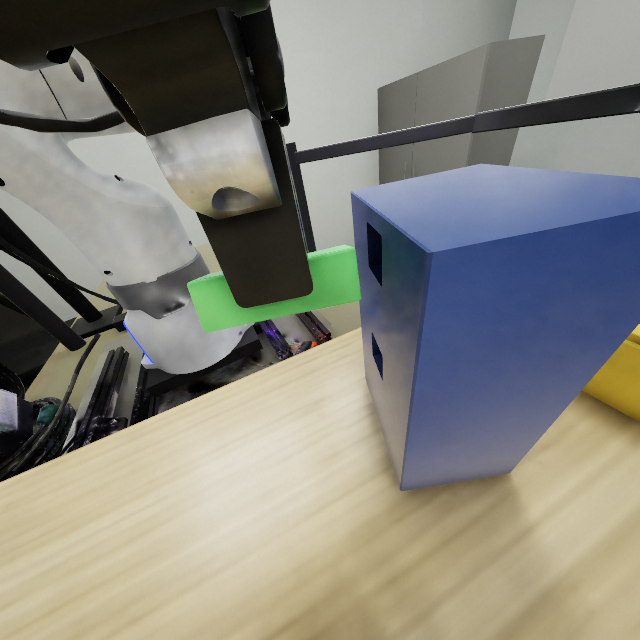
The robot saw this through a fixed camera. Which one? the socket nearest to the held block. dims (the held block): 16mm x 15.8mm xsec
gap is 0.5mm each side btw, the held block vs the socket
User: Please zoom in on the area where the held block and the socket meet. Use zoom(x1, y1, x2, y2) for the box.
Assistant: zoom(150, 130, 480, 460)
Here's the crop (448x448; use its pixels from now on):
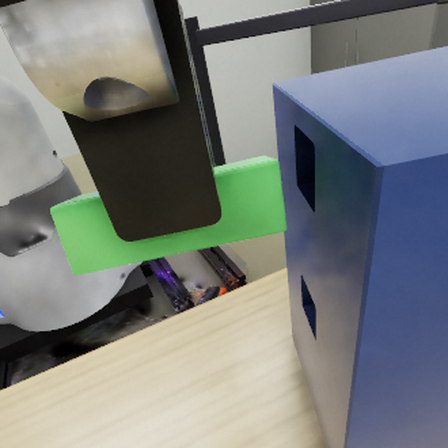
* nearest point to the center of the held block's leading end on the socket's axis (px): (271, 174)
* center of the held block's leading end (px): (277, 191)

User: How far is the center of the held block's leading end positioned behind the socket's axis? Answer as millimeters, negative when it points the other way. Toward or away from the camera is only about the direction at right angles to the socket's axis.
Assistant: -4.4

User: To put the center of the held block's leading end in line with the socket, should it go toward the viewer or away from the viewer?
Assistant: away
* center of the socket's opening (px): (304, 167)
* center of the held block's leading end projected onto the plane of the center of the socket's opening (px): (311, 184)
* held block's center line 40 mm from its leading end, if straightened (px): (110, 224)

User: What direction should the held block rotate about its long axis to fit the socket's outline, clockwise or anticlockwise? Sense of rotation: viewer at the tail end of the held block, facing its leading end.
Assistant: clockwise
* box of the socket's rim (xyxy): [293, 123, 315, 214]

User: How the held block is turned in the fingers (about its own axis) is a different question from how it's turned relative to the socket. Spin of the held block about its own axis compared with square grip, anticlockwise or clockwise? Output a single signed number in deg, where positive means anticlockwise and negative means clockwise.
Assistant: +14

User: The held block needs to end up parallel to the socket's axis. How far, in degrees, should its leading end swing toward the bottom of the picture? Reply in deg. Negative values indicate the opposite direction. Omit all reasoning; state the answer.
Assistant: 0
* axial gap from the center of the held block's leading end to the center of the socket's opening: 8.0 mm

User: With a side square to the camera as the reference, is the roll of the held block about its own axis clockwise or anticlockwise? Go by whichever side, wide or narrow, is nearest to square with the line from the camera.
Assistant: clockwise
